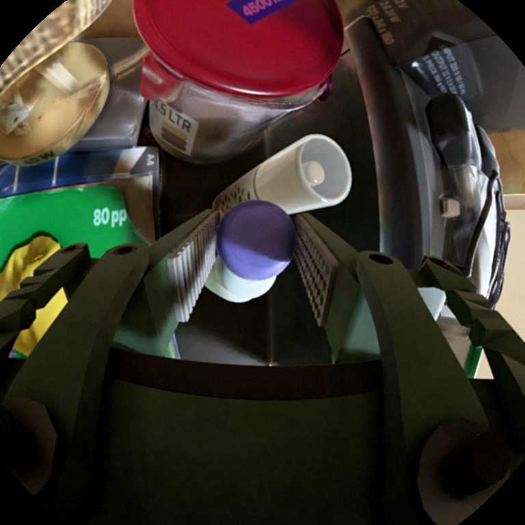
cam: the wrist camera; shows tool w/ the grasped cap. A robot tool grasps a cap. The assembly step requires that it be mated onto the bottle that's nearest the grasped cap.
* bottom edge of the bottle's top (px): (246, 298)
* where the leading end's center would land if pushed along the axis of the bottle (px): (248, 243)
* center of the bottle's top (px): (250, 268)
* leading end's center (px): (255, 243)
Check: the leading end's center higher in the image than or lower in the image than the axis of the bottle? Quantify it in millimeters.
higher, 14.5 mm
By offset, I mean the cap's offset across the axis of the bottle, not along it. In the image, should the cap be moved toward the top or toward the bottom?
Bottom
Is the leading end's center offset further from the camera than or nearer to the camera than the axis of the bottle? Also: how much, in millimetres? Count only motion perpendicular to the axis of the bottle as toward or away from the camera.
nearer, 3.7 mm
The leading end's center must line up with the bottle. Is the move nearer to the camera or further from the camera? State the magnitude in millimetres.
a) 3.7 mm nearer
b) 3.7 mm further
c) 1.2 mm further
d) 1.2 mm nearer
b
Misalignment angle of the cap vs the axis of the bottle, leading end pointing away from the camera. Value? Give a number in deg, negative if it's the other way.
26
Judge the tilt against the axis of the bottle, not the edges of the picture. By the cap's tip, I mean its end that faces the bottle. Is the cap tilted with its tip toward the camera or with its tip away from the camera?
It's tilted 26° with its tip away from the camera.
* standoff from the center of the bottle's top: 10.9 mm
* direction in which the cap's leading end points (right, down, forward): [-0.04, 0.18, 0.98]
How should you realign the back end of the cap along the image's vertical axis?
Tilt it down
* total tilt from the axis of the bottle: 28 deg
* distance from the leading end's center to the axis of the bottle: 15.0 mm
